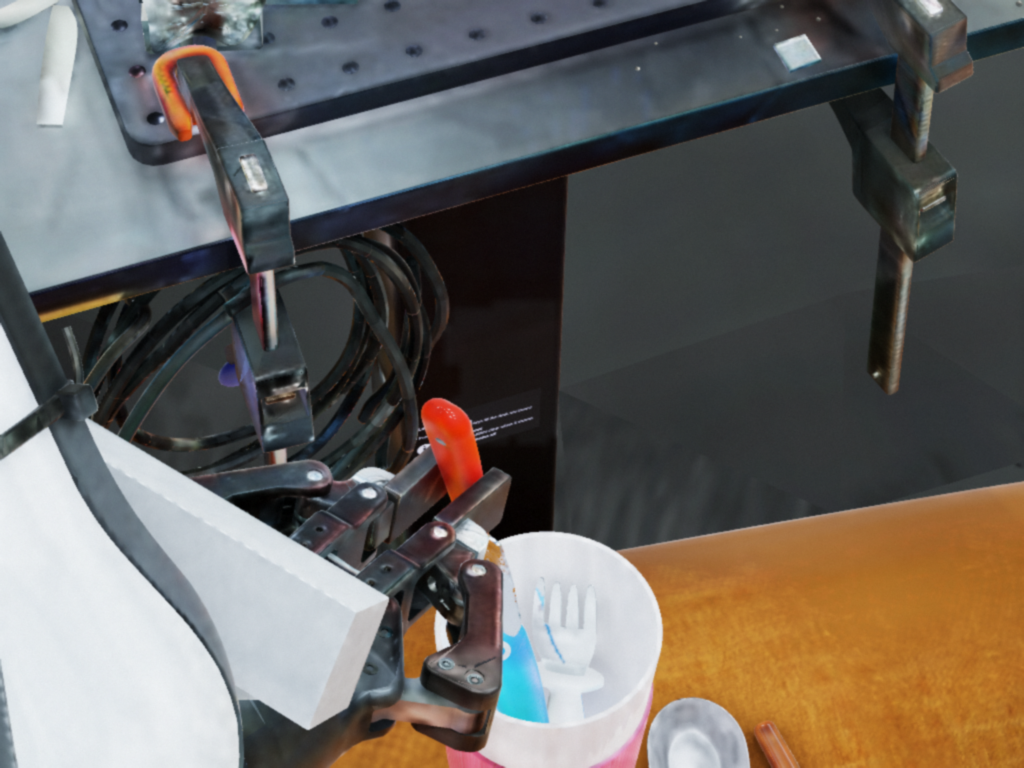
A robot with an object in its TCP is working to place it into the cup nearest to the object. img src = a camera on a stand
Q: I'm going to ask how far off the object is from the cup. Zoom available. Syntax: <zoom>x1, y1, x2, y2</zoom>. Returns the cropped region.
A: <zoom>240, 288, 720, 768</zoom>
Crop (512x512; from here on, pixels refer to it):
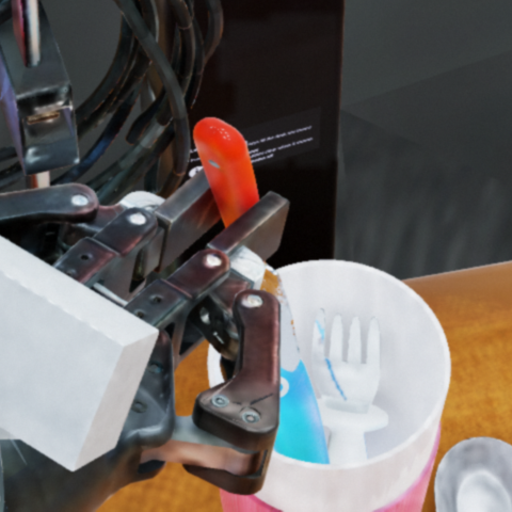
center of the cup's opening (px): (329,362)
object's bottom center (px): (286,369)
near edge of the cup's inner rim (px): (327,464)
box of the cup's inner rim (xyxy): [213, 265, 444, 464]
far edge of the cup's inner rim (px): (331,265)
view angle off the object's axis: 21°
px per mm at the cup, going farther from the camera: 2.4
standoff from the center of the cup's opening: 2.7 mm
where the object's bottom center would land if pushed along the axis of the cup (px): (286,373)
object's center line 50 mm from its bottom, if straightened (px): (287,295)
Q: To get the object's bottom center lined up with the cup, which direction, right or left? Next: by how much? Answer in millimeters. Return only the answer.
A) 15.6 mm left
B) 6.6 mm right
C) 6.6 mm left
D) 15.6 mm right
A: D
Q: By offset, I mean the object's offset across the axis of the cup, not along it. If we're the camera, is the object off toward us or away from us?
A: toward us
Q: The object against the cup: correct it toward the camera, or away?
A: away
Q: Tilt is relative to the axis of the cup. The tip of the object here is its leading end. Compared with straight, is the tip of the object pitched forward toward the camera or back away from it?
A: The tip is pitched back away from the camera.
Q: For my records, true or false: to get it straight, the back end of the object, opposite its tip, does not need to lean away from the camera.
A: False
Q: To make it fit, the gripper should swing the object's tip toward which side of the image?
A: Left
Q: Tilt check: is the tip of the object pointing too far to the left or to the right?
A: right
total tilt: 13°
